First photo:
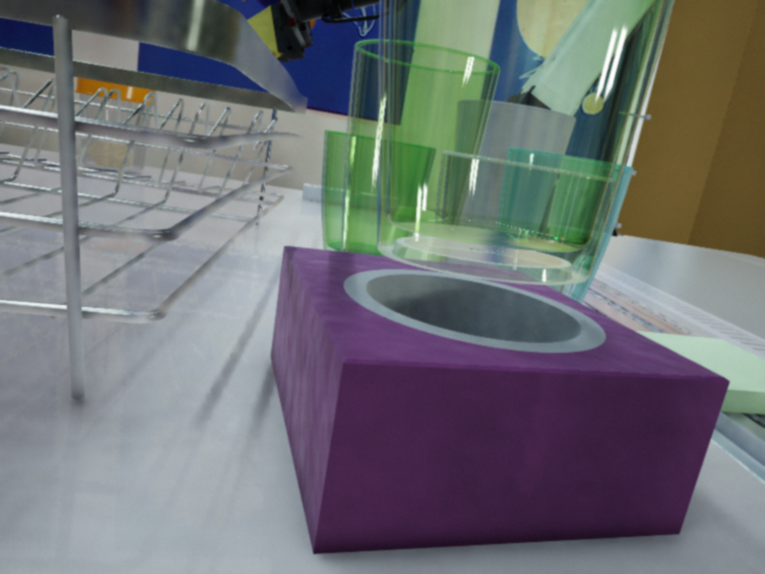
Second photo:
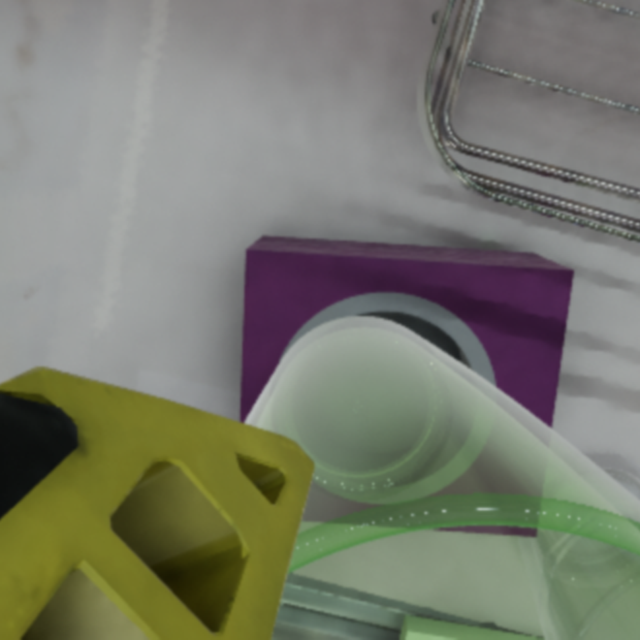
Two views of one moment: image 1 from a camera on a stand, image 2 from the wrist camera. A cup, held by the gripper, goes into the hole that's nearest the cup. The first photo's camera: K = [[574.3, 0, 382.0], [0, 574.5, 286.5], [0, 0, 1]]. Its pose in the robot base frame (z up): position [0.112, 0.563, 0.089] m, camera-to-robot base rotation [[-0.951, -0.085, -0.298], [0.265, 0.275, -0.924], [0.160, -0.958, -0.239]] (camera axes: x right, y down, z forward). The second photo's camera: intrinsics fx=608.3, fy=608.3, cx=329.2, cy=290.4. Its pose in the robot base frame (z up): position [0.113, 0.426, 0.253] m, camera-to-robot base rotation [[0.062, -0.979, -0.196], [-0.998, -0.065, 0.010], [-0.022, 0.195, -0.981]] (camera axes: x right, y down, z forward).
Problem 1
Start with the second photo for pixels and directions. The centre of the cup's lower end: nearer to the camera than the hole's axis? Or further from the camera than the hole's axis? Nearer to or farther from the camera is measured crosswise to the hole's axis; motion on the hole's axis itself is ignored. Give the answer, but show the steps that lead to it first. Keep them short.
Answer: The second photo: leading end at [359, 403], hole at [383, 402]
The first photo: leading end at [479, 262], hole at [471, 303]
Let g be the gap along the axis, d the offset away from the second photo's camera, and s the offset to the right in the second photo
s ≈ -8.4 mm
In the second photo it looks -0.9 mm out along the axis: 0.37 g + 0.93 d + 0.05 s = -0.9
In the first photo it looks 11.9 mm out along the axis: 0.97 g + 0.15 d + 0.19 s = 11.9
Solving: g = 14.9 mm, d = -6.4 mm
So: Nearer
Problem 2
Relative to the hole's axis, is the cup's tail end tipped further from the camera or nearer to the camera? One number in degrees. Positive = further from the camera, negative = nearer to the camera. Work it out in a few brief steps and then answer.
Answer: If it were straight, the cup would be seen about 22° from end-on
It's seen about 21° from end-on
Its tail end leans 22 - 21 = 1° nearer to the camera, so its leading end points further from the camera
So: -1
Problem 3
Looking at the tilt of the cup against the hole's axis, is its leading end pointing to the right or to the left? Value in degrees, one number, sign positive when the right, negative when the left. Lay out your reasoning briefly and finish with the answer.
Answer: Leading end at [359, 403]
50 mm back along its center line: [375, 472]
If it were straight, that would be at [364, 477]
The difference has a component of 11.1 px to the right
At about 3.95 px/mm, that's 11.1 / 3.95 = 2.8 mm
Its tail end leans asin(2.8 / 50) = 3° that way, so its leading end points to the left
So: -3
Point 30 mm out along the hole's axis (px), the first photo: [491, 208]
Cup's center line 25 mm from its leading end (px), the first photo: [493, 175]
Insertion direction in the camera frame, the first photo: [-0.16, 0.96, 0.24]
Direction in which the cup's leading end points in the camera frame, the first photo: [-0.12, 0.97, 0.20]
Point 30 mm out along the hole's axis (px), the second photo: [390, 438]
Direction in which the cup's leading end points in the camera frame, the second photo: [-0.03, -0.17, 0.98]
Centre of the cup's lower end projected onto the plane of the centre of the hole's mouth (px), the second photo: [358, 387]
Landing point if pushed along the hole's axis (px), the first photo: [469, 311]
